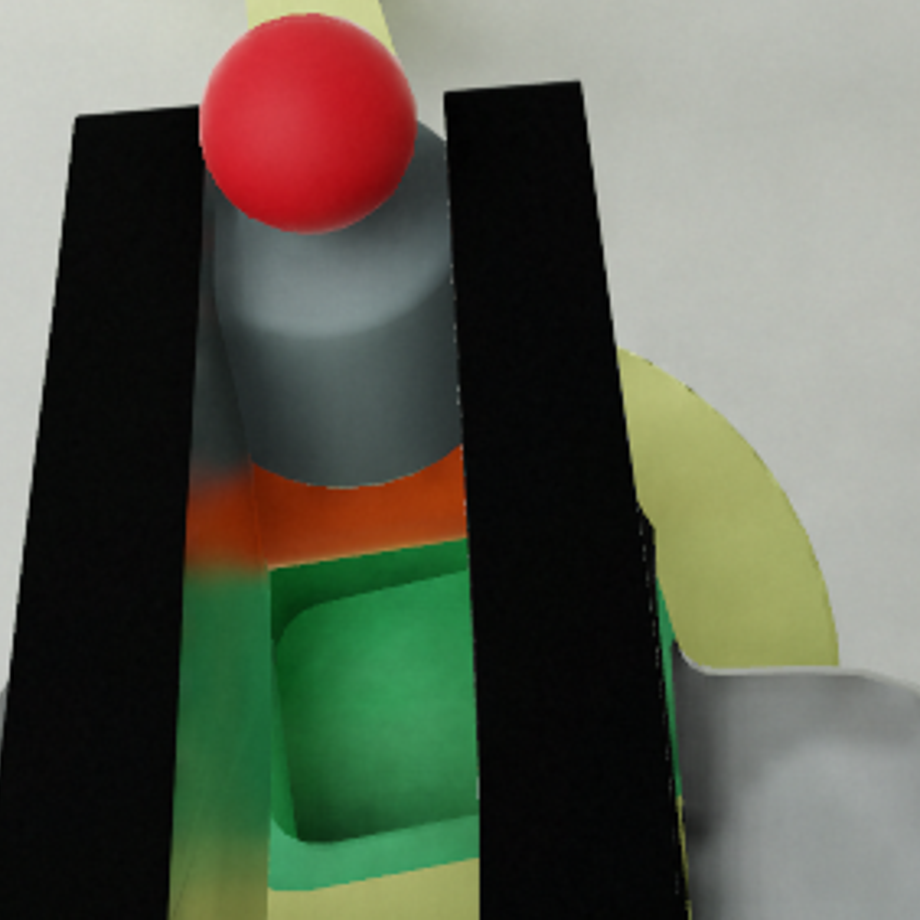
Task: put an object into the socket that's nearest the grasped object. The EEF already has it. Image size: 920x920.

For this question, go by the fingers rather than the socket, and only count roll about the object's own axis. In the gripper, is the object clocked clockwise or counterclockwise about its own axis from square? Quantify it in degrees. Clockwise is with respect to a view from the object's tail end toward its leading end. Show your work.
Across its leading end, its midline runs from (206, 460) to (533, 408)
Square in the fingers, that would run from (206, 445) to (535, 422)
So it's rolled about 6° counterclockwise
Final answer: counterclockwise, 6°
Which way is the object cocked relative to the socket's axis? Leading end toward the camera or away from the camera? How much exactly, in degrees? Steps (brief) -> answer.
Leading end at (369, 434)
30 mm back along its center line: (295, 59)
If it were straight, that would be at (257, 71)
The difference has a component of 1.3 px away from the camera
At about 16.59 px/mm, that's 1.3 / 16.59 = 0.1 mm
Its tail end leans asin(0.1 / 30) = 0° that way
Final answer: 0°
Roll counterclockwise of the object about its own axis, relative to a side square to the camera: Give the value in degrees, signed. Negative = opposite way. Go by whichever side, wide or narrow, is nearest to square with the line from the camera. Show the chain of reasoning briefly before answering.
Across its leading end, its midline runs from (206, 460) to (533, 408)
Square to the camera, that would run from (207, 467) to (531, 401)
So it's rolled about 3° clockwise
Final answer: -3
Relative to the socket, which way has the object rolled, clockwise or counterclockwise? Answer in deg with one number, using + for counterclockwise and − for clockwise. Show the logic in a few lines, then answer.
Across its leading end, its midline runs from (206, 460) to (533, 408)
Matched to the socket, that would run from (207, 466) to (531, 403)
So it's rolled about 2° clockwise
Final answer: -2
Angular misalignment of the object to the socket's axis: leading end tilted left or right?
left
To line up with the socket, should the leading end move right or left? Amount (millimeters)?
0.0 mm
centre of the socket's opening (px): (433, 640)
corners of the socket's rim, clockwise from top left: (230, 526), (578, 447), (669, 771), (268, 860)
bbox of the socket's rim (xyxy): [230, 447, 669, 860]
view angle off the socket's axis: 26°
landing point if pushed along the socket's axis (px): (431, 634)
